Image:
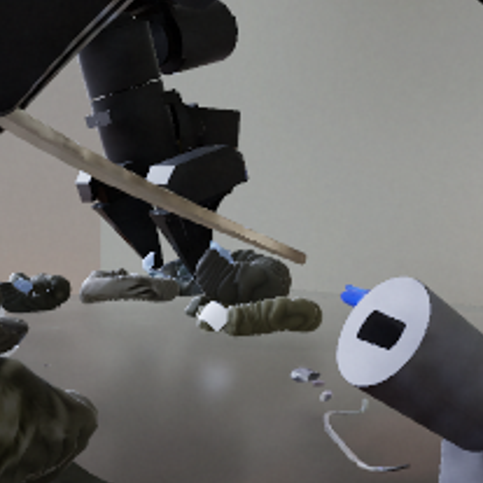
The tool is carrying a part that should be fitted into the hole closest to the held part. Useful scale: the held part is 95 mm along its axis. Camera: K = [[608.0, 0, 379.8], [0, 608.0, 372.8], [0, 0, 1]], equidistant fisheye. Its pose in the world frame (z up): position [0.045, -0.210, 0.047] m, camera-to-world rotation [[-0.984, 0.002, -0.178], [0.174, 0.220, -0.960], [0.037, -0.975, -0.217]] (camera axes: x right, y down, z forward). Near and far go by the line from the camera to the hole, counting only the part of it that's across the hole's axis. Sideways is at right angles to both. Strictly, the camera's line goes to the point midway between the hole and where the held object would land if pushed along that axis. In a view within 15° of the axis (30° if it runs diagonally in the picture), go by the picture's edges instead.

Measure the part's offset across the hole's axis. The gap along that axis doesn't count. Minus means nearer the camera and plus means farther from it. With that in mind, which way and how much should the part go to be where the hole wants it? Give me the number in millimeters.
-5.6 mm
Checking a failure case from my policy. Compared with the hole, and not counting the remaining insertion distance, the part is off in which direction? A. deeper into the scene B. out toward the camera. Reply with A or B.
A
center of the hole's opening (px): (381, 329)
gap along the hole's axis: 12.5 mm
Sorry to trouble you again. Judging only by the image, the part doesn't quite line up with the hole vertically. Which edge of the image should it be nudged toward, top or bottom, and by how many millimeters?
Bottom, 1.7 mm
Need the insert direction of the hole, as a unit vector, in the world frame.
[-0.75, -0.41, -0.52]
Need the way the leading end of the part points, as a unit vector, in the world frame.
[-0.82, -0.42, -0.39]
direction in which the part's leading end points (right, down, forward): [0.72, 0.28, 0.64]
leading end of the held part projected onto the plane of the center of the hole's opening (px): (368, 306)
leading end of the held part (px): (305, 261)
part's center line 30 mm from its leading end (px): (98, 164)
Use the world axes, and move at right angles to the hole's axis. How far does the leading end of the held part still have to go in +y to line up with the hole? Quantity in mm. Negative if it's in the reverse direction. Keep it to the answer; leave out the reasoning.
5.2
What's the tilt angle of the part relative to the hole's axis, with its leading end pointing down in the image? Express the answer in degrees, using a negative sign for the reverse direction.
-8
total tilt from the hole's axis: 8°
